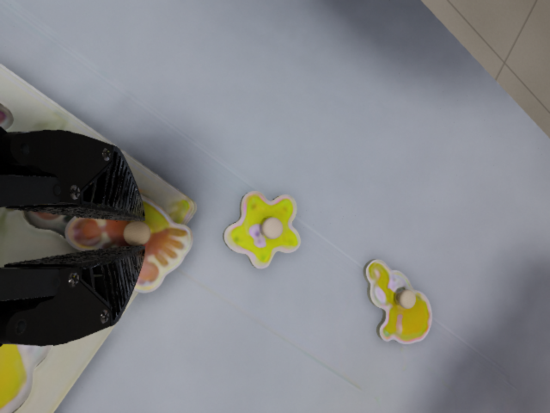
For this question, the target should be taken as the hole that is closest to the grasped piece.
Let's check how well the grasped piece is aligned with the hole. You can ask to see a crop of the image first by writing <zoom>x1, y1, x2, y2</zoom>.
<zoom>0, 60, 330, 390</zoom>
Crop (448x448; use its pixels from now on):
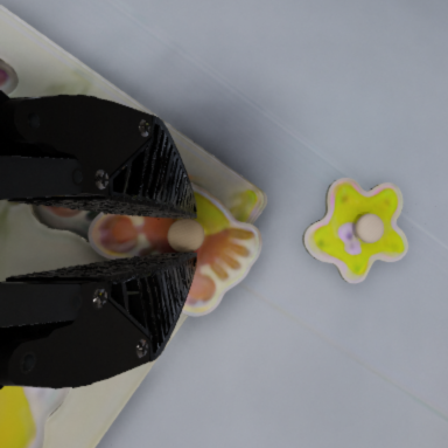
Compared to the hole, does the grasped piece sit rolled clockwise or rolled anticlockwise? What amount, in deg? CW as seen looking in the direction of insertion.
clockwise, 2 degrees
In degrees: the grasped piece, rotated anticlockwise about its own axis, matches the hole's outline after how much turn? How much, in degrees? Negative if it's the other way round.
2
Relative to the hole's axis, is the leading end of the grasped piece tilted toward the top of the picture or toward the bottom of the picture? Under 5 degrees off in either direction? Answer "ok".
ok
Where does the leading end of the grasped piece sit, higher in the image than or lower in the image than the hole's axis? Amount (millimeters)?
lower, 12.8 mm
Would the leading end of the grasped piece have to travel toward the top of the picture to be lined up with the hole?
yes
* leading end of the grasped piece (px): x=179, y=238
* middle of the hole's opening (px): x=126, y=205
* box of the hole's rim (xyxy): [31, 124, 213, 281]
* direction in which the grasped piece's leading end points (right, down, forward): [-0.36, 0.05, 0.93]
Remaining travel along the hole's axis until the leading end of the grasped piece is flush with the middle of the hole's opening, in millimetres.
Can't tell exactly from nearly end-on: roughly 0 to 15 mm. A look from the side would help.
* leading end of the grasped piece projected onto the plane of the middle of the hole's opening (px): x=179, y=238
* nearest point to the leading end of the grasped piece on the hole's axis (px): x=125, y=204
